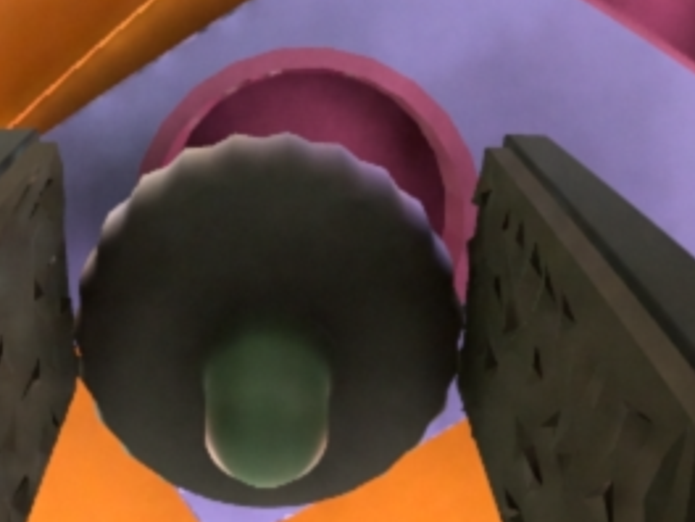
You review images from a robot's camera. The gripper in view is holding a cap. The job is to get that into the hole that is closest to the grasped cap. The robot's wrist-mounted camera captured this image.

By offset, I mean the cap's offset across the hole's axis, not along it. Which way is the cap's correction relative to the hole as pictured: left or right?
Right
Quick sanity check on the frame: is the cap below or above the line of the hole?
Below
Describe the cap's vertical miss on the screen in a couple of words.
Too far down
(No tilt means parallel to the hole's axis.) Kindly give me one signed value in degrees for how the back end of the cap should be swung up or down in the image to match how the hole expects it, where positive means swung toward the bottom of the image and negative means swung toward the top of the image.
-11.3°
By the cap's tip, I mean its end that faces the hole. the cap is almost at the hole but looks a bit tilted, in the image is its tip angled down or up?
its tip is angled up.
